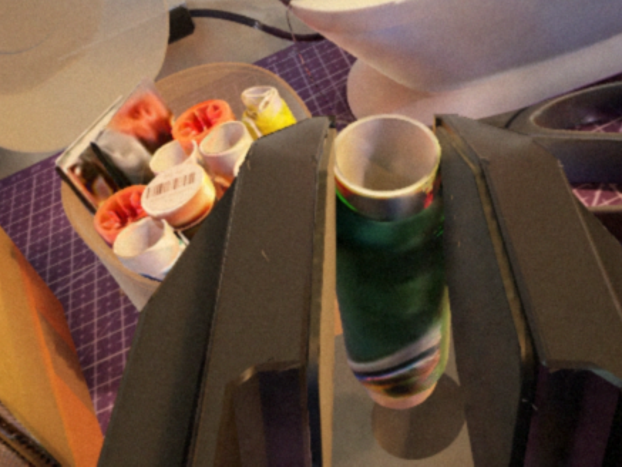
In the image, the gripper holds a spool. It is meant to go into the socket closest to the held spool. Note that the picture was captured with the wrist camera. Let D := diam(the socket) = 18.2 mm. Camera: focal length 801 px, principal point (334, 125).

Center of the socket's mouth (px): (418, 412)
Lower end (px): (398, 371)
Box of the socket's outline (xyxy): [371, 369, 466, 459]
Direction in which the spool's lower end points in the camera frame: [0.09, 0.69, 0.72]
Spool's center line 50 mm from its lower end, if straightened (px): (288, 158)
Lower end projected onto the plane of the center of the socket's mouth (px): (424, 421)
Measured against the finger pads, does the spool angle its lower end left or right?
Right
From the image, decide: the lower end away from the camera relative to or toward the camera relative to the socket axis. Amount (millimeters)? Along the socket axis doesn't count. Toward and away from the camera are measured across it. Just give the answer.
Toward, 2.3 mm
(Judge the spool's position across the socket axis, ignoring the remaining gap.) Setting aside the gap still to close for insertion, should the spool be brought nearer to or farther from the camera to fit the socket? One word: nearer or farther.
farther
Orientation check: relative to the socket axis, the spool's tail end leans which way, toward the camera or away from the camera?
Toward
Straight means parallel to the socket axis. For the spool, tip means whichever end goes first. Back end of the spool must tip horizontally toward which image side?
Left
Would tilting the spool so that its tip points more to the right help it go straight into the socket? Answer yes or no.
yes
